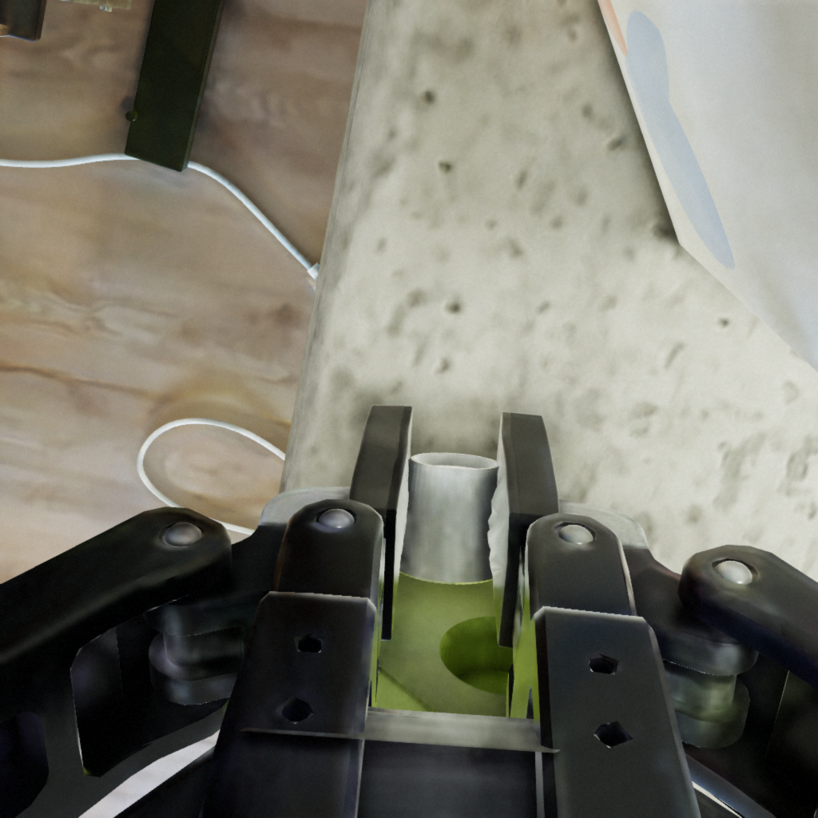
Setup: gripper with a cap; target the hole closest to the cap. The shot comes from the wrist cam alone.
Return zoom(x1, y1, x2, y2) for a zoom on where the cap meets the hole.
zoom(240, 368, 690, 818)
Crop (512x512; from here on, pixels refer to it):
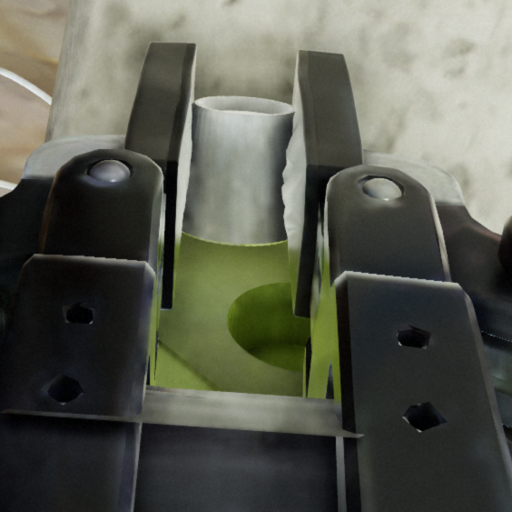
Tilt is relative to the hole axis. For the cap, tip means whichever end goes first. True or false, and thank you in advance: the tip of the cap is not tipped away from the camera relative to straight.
True
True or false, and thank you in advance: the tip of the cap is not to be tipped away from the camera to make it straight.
False
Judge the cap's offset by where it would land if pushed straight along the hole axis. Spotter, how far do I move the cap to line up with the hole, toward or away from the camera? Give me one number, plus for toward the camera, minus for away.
+10 mm
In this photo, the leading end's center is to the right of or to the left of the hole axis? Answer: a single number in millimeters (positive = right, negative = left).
-11
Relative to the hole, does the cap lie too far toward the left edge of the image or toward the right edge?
It lies too far toward the left edge.
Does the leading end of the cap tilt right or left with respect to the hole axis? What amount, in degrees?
right, 3°
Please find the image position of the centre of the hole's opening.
x=300, y=325
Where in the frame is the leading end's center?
x=235, y=228
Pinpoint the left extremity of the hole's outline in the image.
x=226, y=314
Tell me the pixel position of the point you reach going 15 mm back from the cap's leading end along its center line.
x=242, y=125
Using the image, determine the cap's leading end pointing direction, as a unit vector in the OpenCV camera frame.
[-0.06, 0.99, 0.12]
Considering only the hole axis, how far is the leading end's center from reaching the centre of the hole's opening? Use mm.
8 mm
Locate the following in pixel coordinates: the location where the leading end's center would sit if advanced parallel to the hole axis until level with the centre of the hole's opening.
x=230, y=274
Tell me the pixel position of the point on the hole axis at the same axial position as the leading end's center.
x=307, y=276
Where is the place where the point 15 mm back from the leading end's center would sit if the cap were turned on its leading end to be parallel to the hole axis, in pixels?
x=245, y=134
